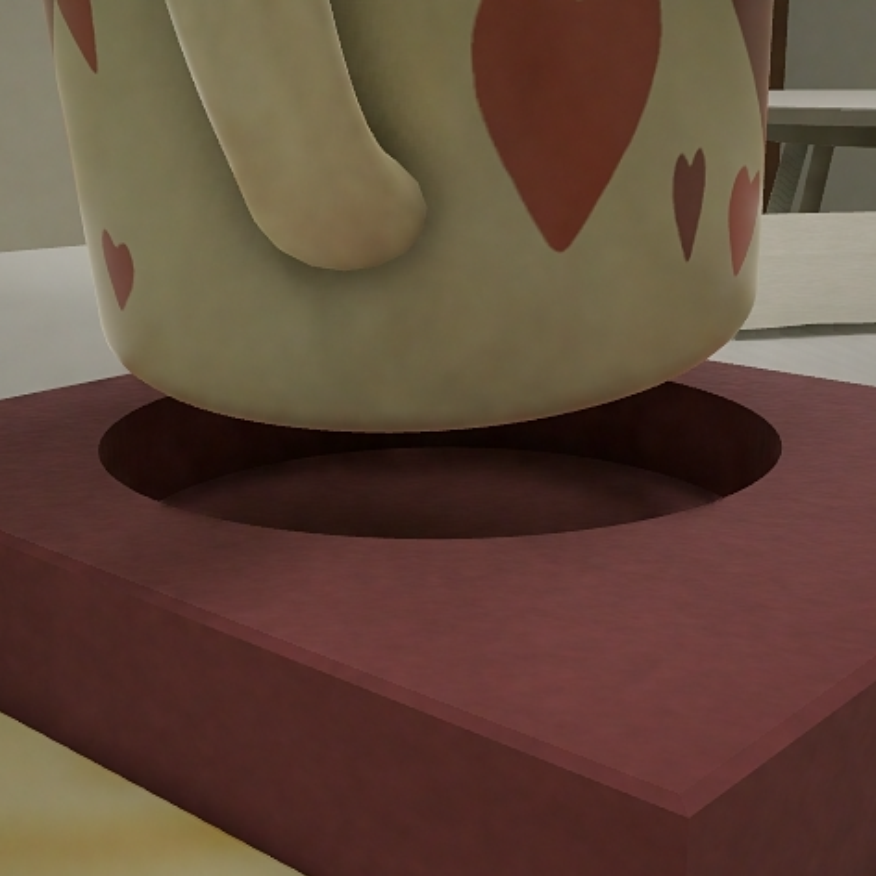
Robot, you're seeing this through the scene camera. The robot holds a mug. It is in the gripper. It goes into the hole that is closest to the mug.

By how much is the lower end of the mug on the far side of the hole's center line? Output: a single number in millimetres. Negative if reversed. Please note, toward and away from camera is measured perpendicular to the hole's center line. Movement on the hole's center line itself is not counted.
9
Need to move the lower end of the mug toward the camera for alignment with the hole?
Yes
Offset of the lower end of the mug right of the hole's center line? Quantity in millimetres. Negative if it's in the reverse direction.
-1
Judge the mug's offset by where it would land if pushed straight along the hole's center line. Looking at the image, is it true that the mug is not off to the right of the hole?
Yes
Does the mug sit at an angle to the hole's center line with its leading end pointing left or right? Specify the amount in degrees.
Right, 3 degrees
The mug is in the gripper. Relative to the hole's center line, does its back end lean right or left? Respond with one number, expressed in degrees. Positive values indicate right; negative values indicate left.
-3
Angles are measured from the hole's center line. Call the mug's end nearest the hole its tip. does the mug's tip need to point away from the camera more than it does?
no
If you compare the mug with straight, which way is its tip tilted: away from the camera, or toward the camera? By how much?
Away from the camera, 10 degrees
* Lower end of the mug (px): [431, 308]
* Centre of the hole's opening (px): [441, 428]
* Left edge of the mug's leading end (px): [119, 325]
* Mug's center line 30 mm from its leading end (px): [416, 65]
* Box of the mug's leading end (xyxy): [113, 219, 747, 442]
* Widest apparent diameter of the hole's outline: 684 px
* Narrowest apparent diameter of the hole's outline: 180 px
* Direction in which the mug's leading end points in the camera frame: [0.05, 0.90, 0.43]
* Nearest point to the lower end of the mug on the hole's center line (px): [441, 321]
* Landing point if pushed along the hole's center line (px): [432, 410]
